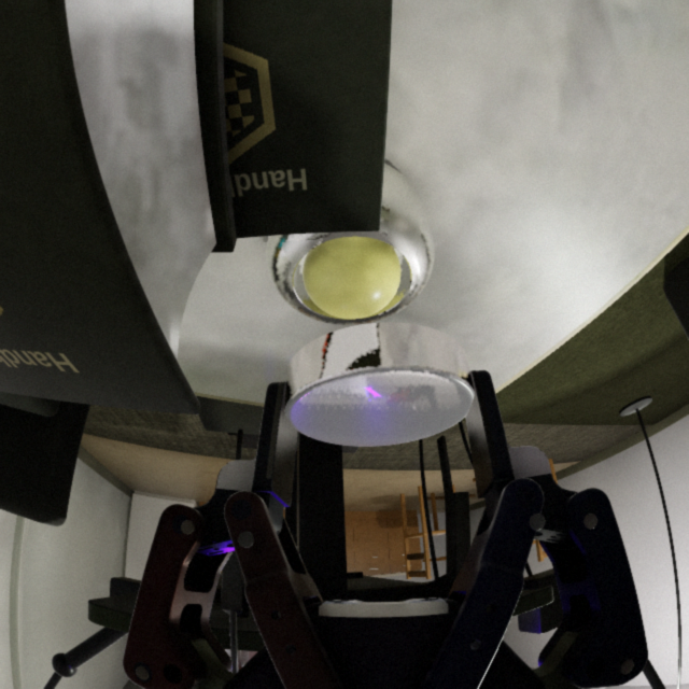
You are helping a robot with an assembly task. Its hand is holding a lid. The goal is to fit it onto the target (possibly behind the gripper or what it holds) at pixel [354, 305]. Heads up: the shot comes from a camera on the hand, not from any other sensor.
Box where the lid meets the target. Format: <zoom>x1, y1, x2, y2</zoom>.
<zoom>270, 210, 550, 490</zoom>
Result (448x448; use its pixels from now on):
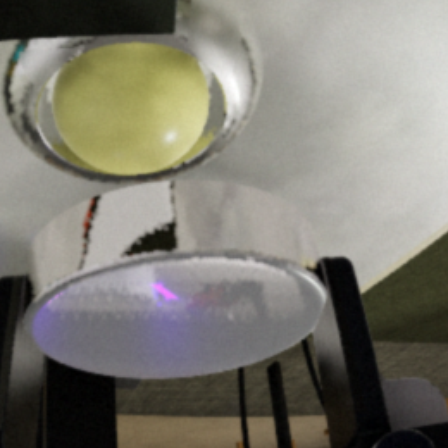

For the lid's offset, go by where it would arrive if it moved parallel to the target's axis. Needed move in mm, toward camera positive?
2 mm

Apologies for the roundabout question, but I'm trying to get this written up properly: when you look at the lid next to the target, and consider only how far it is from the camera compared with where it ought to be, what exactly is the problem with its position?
It's too far from the camera

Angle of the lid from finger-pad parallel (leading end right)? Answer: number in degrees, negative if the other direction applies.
-2

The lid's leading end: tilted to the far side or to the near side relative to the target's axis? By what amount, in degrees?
0°

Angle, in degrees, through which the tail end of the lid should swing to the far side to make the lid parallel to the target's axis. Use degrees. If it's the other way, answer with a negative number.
0
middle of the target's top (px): (134, 153)
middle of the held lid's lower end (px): (172, 269)
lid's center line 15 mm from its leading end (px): (177, 332)

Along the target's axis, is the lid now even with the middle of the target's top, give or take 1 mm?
no
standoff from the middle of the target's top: 32 mm
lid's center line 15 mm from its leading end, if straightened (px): (178, 332)
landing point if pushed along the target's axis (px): (160, 157)
